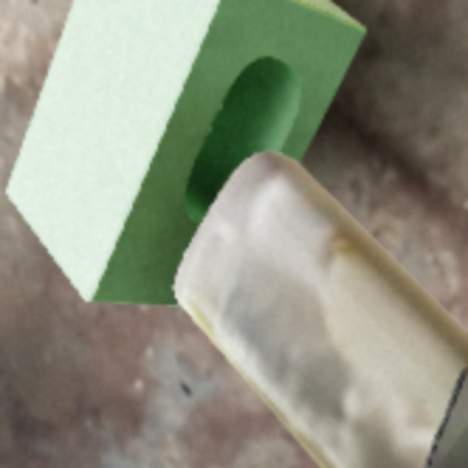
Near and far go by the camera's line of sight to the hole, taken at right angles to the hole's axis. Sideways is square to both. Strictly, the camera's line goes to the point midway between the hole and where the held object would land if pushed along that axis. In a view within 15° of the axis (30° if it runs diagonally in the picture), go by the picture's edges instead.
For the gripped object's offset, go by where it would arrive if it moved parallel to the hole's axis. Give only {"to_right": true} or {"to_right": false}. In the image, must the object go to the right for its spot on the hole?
{"to_right": true}
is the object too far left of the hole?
yes
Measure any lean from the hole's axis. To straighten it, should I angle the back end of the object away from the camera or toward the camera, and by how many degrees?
Toward the camera, 7 degrees
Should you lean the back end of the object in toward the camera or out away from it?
toward
